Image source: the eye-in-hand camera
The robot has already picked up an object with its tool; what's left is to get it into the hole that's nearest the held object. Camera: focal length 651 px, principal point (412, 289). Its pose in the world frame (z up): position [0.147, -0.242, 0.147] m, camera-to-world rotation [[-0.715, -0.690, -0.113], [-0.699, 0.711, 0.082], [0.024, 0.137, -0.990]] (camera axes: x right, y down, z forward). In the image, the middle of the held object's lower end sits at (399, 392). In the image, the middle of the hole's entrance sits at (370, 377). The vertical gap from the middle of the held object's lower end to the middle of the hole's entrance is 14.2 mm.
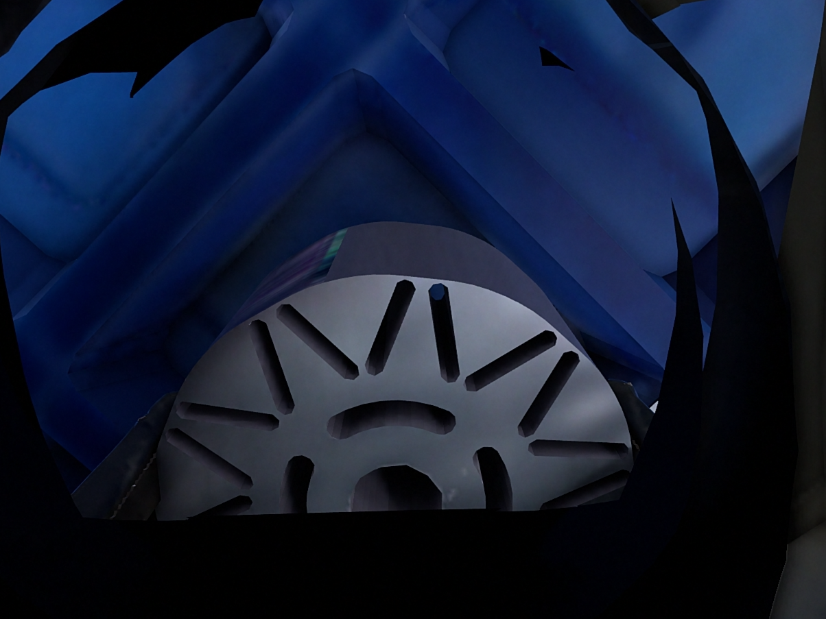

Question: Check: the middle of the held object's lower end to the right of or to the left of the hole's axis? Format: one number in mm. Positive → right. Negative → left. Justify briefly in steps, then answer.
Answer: Leading end at (399, 392), hole at (370, 377)
Gap along the axis ≈ 14.2 mm
Pushed straight in, it lands at (398, 375)
Its miss has a component of 28.3 px right
Scale that way ≈ 4.23 px/mm
Offset = 28.3 / 4.23 = 6.7 mm
Answer: 6.7
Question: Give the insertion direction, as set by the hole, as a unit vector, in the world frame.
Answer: [0.00, 0.00, -1.00]
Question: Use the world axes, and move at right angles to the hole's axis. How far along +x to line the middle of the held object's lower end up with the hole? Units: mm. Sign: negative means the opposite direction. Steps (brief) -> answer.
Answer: Move right ≈ -6.7 mm, along [-0.77, -0.64, 0.00]
Move to the far side ≈ 1.1 mm, along [-0.64, 0.77, 0.00]
x: -6.7 × -0.77 + 1.1 × -0.64 = 4.5 mm
Answer: 4.5
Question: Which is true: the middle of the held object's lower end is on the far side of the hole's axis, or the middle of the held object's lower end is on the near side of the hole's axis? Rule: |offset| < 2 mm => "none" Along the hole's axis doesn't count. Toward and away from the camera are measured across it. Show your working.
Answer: Leading end at (399, 392), hole at (370, 377)
Gap along the axis ≈ 14.2 mm
Pushed straight in, it lands at (398, 375)
Its miss has a component of 4.4 px to the near side
Scale that way ≈ 4.11 px/mm
Offset = 4.4 / 4.11 = 1.1 mm
Answer: none
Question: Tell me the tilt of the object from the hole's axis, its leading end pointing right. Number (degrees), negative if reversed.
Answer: 0
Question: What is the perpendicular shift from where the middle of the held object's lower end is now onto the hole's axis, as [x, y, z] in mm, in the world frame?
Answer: [4.4, 5.1, 0.0]
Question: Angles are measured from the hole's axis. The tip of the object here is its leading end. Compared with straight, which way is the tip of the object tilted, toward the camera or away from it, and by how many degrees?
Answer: Toward the camera, 9°
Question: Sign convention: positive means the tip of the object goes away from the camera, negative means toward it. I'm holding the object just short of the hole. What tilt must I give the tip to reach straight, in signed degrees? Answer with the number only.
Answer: 9
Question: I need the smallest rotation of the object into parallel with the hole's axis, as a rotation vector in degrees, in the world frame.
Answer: [7, 5, 0]
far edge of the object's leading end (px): (387, 540)
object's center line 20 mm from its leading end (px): (397, 439)
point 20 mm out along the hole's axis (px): (366, 403)
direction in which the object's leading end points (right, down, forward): [-0.01, -0.28, 0.96]
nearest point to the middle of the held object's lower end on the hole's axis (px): (367, 395)
